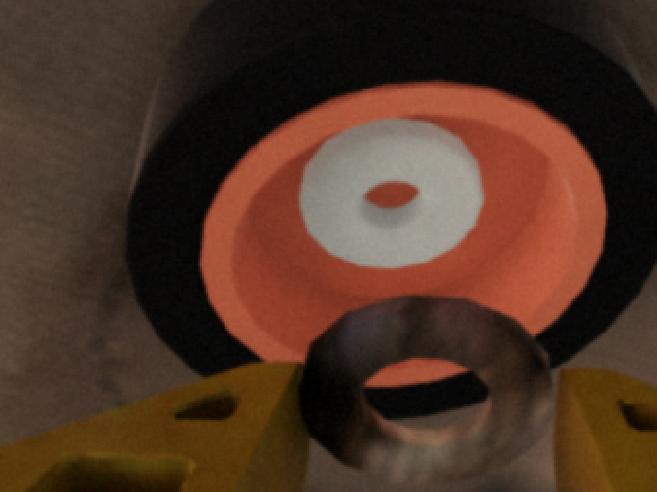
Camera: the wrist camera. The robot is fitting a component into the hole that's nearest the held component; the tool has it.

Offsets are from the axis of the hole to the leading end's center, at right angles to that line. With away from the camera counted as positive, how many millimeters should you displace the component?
3 mm
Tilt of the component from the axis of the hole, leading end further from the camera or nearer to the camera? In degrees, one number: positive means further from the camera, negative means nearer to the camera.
+7
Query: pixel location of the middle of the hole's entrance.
(404, 257)
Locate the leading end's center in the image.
(426, 387)
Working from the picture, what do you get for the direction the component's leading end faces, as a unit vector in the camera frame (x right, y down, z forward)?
[0.02, -0.53, 0.85]
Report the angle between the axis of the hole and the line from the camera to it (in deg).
48
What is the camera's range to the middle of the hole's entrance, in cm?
11.3 cm
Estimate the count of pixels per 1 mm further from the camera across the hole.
5.5
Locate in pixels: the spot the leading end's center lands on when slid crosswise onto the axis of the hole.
(423, 407)
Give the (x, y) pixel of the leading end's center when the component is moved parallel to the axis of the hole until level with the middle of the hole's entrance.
(406, 237)
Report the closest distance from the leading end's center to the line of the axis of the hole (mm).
4
